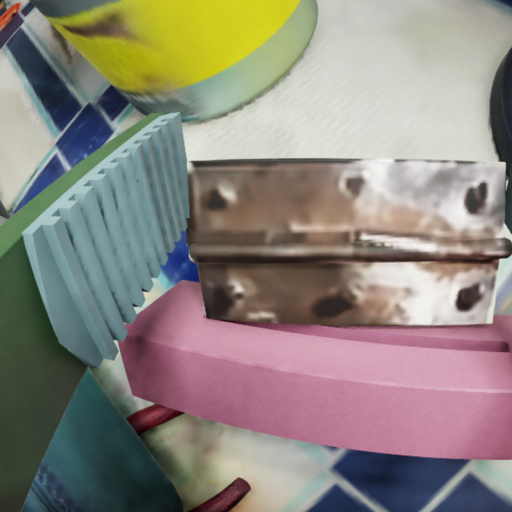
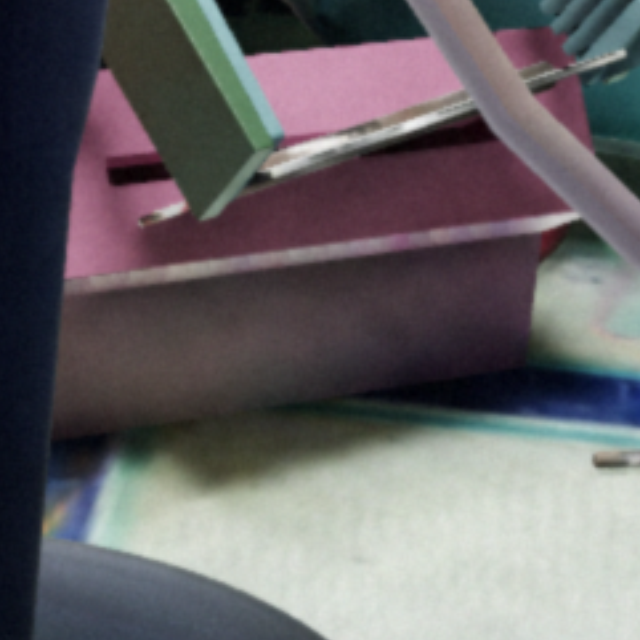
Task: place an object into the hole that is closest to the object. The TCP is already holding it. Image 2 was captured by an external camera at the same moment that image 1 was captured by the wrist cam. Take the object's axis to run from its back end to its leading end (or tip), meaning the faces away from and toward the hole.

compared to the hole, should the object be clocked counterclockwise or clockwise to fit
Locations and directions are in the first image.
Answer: clockwise
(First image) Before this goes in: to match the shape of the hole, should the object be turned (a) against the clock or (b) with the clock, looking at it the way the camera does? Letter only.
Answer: b
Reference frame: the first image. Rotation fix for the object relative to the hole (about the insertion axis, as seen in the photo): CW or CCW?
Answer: CW
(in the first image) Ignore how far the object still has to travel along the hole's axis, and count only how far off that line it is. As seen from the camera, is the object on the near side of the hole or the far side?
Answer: far
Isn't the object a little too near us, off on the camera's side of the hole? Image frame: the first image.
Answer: No
